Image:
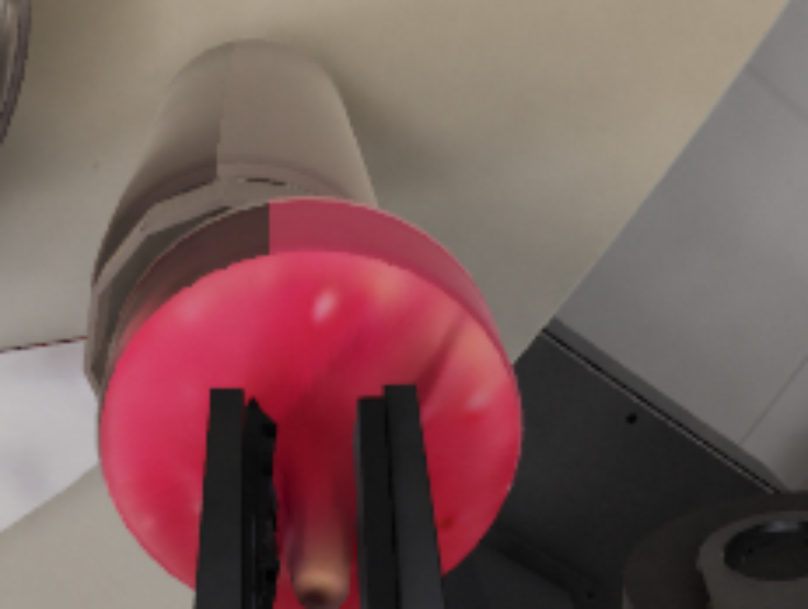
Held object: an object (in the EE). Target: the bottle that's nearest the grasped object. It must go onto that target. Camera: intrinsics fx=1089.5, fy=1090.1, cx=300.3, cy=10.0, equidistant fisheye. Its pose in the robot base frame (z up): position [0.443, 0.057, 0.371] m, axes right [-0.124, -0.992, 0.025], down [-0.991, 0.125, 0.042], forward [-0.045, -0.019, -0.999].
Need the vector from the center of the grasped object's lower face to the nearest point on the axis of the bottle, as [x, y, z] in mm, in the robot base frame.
[0.3, 9.9, 0.0]
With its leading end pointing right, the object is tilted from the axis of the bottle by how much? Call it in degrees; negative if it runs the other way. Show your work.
Leading end at (305, 388)
50 mm back along its center line: (317, 556)
If it were straight, that would be at (319, 554)
The difference has a component of 1.8 px left
At about 9.08 px/mm, that's 1.8 / 9.08 = 0.2 mm
Its tail end leans asin(0.2 / 50) = 0° that way
Answer: 0
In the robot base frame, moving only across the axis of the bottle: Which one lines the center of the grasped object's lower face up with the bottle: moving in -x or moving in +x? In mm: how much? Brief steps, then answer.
Move right ≈ -9.9 mm, along [-0.13, -0.99, 0.00]
Move away from the camera ≈ 1.0 mm, along [-0.99, 0.13, 0.00]
x: -9.9 × -0.13 + 1.0 × -0.99 = 0.3 mm
Answer: +x, 0.3 mm
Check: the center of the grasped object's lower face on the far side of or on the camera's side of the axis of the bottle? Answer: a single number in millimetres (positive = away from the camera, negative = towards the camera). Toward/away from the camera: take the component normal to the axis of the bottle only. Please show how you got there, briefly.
Leading end at (305, 388), bottle at (243, 356)
Gap along the axis ≈ 16.8 mm
Pushed straight on, it lands at (302, 350)
Its miss has a component of 5.4 px towards the camera
Scale that way ≈ 5.5 px/mm
Offset = 5.4 / 5.5 = 1.0 mm
Answer: -1.0
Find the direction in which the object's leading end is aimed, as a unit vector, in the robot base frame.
[0.00, 0.00, -1.00]
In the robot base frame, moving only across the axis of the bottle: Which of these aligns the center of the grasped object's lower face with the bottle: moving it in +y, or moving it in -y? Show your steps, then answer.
Move right ≈ -9.9 mm, along [-0.13, -0.99, 0.00]
Move away from the camera ≈ 1.0 mm, along [-0.99, 0.13, 0.00]
y: -9.9 × -0.99 + 1.0 × 0.13 = 9.9 mm
Answer: +y
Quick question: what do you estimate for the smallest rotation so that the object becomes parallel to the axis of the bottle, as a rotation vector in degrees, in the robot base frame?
[0, 0, 0]
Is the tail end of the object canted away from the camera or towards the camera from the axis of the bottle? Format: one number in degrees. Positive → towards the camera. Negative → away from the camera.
0
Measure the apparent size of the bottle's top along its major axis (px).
322 px
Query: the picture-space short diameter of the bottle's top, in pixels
295 px
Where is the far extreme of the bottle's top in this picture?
(245, 497)
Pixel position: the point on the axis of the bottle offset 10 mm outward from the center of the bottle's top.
(242, 377)
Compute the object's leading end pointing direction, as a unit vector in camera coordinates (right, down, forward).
[-0.02, -0.05, 1.00]
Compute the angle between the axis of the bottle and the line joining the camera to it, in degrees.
21°
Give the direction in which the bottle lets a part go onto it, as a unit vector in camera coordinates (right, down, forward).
[-0.02, -0.04, 1.00]
